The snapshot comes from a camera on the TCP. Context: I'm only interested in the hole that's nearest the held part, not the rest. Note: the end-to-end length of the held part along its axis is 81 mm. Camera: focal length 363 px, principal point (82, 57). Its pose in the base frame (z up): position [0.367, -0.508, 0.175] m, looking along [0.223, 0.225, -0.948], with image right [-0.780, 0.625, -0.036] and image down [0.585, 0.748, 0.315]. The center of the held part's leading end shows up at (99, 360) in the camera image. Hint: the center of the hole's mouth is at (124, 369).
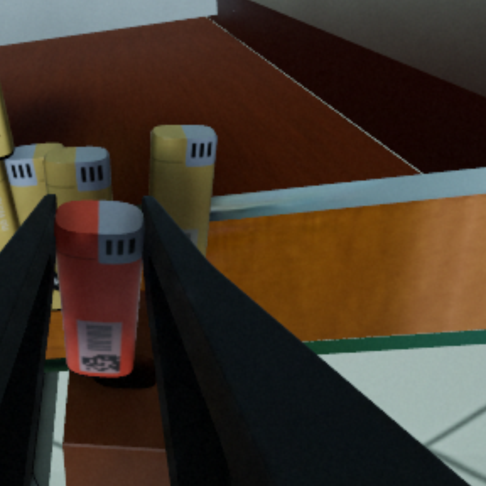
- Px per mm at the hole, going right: 2.6
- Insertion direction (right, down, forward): [0.04, 0.95, 0.31]
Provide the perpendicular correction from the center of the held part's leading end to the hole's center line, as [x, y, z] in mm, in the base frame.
[-7.5, 5.6, -2.9]
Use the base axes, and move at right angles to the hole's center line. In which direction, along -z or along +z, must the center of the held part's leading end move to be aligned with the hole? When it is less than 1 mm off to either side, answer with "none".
-z
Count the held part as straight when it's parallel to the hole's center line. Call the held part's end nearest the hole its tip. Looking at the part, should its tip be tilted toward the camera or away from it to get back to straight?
toward
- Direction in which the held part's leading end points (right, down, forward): [0.03, 0.88, 0.48]
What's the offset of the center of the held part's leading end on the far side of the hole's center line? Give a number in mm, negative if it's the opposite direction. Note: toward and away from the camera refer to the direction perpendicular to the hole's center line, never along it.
-3.0
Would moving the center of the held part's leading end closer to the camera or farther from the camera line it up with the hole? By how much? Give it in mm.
Farther, 3.0 mm
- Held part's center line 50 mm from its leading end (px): (99, 282)
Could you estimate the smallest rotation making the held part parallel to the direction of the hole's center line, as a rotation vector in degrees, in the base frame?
[8, -6, 1]
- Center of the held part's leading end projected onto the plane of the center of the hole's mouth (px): (100, 378)
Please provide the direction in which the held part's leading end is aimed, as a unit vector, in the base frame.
[0.60, 0.78, -0.18]
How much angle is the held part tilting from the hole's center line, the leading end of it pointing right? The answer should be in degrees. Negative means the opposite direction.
-1.3
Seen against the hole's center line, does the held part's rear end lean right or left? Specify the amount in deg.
Right, 1.3°
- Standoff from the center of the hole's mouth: 10.0 mm
